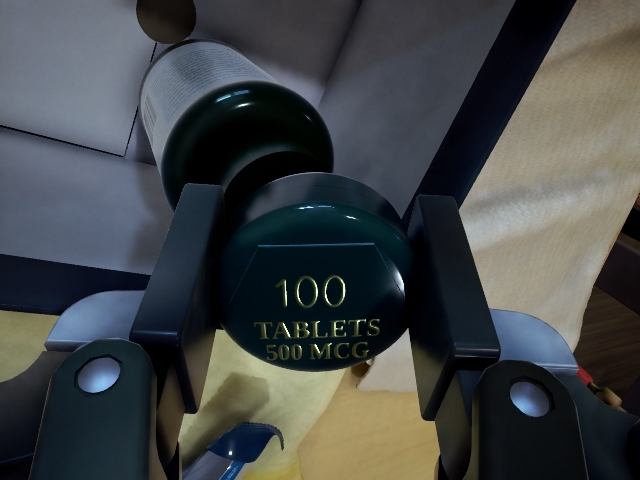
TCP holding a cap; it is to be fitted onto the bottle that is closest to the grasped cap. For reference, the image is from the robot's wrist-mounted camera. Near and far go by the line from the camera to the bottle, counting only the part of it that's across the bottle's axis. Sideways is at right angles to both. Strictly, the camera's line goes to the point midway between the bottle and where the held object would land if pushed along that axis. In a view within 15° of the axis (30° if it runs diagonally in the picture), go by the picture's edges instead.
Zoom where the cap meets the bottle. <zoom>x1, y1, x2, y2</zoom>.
<zoom>160, 60, 440, 340</zoom>
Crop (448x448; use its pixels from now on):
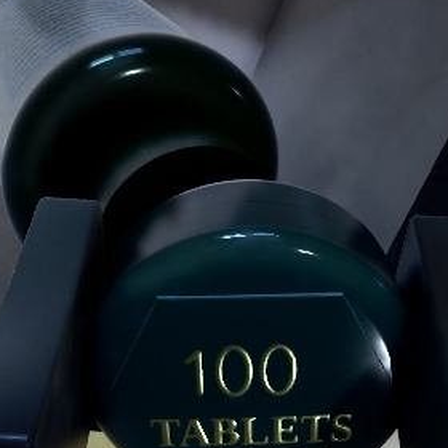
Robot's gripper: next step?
Swing the cap's tail end 18 degrees right and 10 degrees to the far side, pivoting on its leading end. Move the cap 1 mm to the near side. Then push it straight on.
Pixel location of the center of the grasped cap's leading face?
(248, 313)
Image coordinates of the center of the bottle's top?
(194, 241)
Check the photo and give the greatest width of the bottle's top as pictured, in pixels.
200 px
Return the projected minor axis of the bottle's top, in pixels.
168 px
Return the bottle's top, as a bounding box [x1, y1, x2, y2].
[94, 145, 284, 325]
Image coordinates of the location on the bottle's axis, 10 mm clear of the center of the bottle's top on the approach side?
(216, 271)
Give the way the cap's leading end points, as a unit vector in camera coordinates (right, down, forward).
[-0.03, -0.53, 0.85]
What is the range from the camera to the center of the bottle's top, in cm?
11.7 cm
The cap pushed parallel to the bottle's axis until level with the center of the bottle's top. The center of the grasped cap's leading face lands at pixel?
(197, 243)
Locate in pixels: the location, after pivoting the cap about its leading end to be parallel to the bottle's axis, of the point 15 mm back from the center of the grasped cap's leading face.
(296, 379)
